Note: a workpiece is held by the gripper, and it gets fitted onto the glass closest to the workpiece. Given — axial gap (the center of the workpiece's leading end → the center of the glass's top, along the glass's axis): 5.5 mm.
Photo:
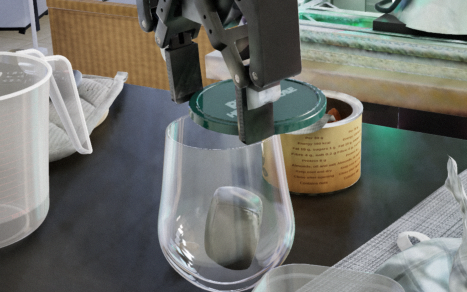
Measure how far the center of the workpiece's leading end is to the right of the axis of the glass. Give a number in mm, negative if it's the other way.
22.7

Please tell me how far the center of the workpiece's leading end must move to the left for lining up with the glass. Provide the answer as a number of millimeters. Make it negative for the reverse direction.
22.7

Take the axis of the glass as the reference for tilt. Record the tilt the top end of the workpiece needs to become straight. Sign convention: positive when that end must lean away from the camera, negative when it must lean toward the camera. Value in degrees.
2°

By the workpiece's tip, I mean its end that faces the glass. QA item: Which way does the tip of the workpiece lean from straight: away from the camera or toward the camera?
The tip leans 2° away from the camera.

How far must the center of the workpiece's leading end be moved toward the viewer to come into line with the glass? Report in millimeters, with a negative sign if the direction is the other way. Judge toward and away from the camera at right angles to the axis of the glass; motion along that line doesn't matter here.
18.4

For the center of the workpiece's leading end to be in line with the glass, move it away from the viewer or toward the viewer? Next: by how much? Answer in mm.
18.4 mm toward

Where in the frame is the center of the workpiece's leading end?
[257, 108]

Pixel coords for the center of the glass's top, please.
[222, 128]

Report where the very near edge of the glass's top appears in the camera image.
[221, 150]

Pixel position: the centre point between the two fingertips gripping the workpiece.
[221, 131]

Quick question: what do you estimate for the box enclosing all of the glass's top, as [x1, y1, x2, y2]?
[165, 108, 278, 150]

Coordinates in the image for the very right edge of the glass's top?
[279, 126]

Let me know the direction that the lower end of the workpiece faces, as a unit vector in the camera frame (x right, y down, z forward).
[0.04, 0.91, 0.42]

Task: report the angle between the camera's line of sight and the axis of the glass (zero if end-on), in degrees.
68

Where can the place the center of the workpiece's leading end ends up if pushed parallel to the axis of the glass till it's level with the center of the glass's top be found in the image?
[257, 116]
